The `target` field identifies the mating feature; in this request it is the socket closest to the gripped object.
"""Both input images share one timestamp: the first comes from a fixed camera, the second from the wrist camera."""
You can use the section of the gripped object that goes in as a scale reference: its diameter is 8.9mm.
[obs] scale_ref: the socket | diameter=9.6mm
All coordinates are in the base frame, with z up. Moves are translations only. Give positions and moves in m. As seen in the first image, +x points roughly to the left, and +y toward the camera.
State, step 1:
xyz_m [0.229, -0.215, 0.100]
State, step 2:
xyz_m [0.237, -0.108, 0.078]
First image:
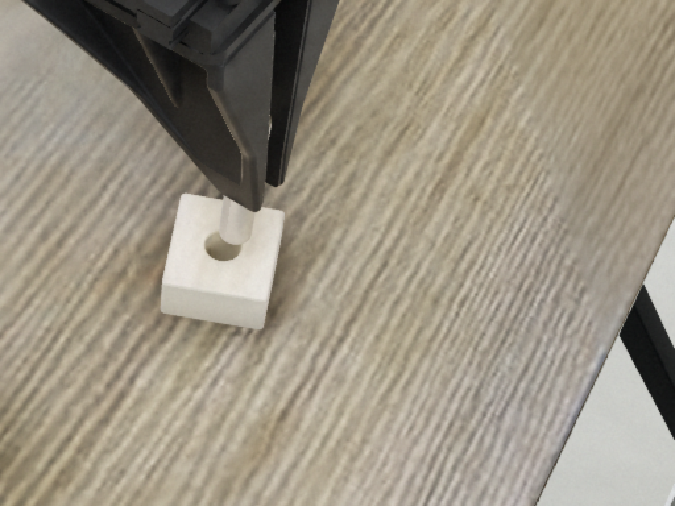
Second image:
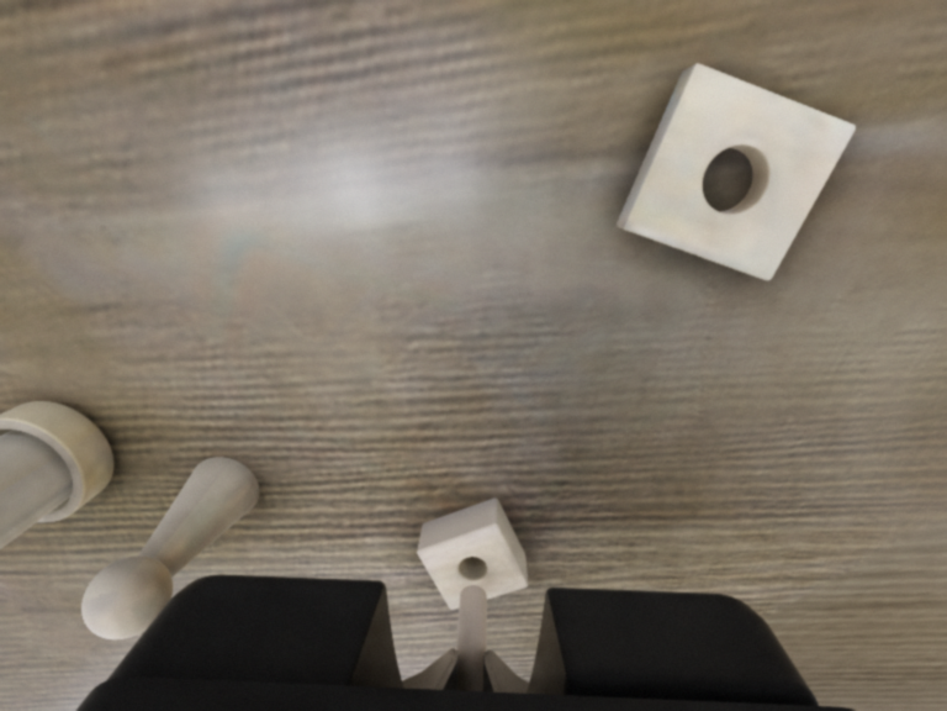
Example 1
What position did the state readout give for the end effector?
[0.237, -0.108, 0.078]
